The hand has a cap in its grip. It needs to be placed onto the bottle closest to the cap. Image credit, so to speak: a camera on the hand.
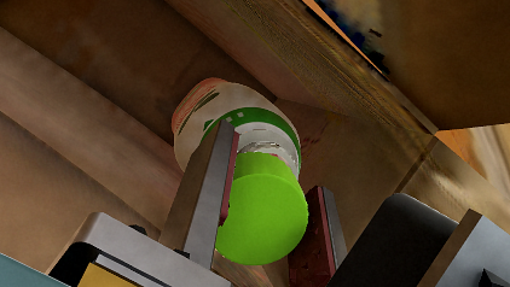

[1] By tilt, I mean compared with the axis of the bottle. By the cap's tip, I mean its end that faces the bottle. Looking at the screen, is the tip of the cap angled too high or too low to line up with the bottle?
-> Too high
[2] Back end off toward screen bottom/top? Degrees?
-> Toward screen bottom, 8°
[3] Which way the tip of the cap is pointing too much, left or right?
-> It points too much to the right.
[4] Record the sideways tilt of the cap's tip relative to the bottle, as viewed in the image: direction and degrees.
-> Right, 5°
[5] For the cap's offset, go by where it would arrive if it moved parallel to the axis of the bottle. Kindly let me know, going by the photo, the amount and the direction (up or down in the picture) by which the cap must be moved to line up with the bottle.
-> Down, 1 mm
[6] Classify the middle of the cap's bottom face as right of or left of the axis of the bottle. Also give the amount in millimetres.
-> 11 mm left
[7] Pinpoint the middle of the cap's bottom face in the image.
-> (251, 196)
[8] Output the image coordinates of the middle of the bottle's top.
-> (267, 179)
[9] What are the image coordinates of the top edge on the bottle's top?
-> (267, 147)
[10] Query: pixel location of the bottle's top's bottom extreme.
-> (267, 210)
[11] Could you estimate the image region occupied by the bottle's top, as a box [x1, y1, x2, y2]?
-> [236, 147, 297, 210]
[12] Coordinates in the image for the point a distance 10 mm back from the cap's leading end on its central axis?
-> (255, 211)
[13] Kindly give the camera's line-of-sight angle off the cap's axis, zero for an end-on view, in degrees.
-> 27
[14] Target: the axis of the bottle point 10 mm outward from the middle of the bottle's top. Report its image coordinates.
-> (274, 186)
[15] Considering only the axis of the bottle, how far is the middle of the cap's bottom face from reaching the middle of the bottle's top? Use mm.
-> 23 mm
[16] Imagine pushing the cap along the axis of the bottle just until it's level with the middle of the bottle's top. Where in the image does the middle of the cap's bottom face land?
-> (239, 177)
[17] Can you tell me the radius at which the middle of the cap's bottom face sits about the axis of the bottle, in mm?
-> 11
